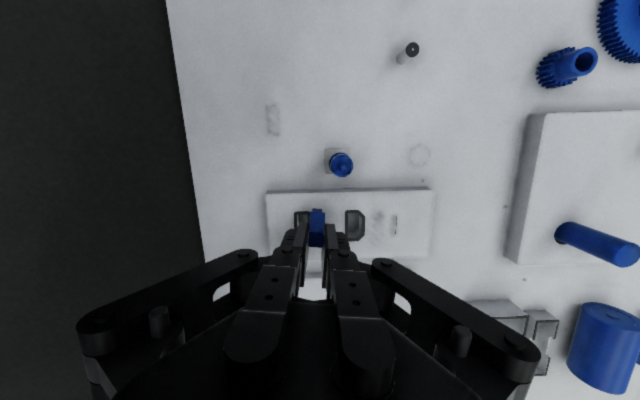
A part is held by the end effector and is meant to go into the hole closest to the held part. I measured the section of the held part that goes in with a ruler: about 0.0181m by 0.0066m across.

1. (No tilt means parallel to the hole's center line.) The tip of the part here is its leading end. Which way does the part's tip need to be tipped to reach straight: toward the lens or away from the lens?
Away from the lens, by 5°.

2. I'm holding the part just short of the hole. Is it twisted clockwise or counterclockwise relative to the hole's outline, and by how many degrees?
Clockwise, 6 degrees.

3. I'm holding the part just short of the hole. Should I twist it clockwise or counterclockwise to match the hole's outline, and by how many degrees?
Counterclockwise, 6 degrees.

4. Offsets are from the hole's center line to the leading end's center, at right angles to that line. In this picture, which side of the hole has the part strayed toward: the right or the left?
It has strayed toward the right.

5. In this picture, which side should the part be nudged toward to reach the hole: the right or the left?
It should be nudged toward the left.

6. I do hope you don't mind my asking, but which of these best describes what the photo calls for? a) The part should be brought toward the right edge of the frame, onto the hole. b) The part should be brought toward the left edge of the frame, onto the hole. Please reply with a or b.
b

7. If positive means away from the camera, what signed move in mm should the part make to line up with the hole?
+8 mm

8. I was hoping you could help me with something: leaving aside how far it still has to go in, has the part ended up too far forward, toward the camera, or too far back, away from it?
forward

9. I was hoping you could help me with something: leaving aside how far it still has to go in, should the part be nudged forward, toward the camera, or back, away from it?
back
